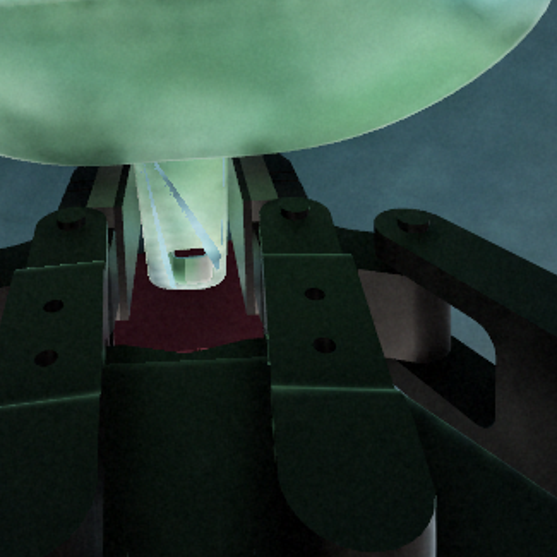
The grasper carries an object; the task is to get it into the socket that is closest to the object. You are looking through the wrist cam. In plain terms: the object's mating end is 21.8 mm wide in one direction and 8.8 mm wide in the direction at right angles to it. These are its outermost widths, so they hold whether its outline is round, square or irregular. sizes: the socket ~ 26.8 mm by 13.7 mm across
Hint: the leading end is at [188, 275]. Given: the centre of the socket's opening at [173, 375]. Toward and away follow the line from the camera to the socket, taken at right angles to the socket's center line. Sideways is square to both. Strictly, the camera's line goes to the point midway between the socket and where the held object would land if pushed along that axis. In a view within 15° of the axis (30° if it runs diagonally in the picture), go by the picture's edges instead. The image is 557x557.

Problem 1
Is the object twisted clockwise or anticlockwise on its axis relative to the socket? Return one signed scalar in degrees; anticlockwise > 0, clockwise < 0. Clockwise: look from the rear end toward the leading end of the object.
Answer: 1
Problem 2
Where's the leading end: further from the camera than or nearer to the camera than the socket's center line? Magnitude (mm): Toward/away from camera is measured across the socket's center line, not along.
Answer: 5 mm further
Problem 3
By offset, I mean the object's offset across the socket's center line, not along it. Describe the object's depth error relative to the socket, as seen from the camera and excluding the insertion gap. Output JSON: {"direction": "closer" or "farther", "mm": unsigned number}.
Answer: {"direction": "farther", "mm": 5}
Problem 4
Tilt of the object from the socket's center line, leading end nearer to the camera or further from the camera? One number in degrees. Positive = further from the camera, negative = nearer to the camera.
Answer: 11
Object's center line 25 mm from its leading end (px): [187, 236]
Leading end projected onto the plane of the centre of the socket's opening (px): [212, 331]
